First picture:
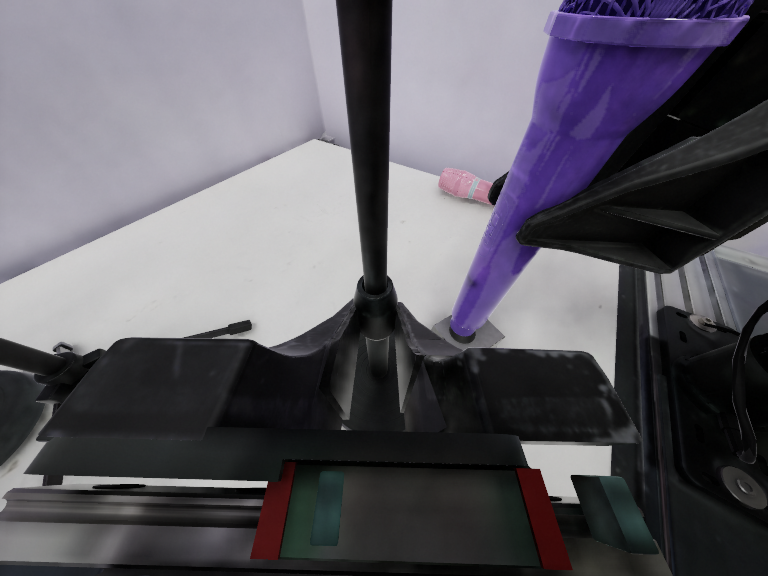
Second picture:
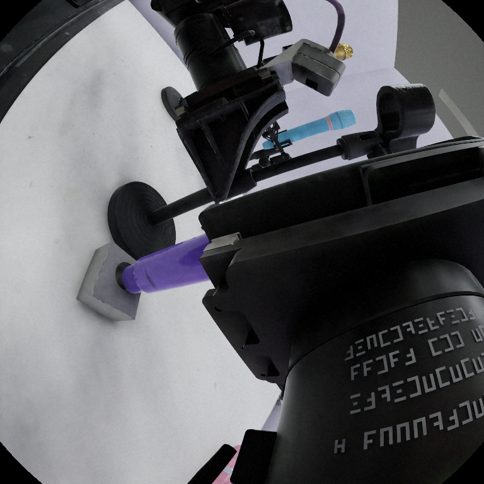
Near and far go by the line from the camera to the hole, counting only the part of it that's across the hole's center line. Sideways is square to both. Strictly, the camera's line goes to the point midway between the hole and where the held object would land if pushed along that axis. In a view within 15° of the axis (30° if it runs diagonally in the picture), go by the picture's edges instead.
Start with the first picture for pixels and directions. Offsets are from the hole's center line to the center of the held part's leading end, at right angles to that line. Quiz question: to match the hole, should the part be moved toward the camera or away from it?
Toward it

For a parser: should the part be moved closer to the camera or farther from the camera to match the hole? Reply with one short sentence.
It should be moved closer to the camera.

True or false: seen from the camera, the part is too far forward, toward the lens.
False

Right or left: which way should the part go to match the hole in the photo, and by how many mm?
Right, 3 mm

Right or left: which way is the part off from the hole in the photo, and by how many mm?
Left, 3 mm
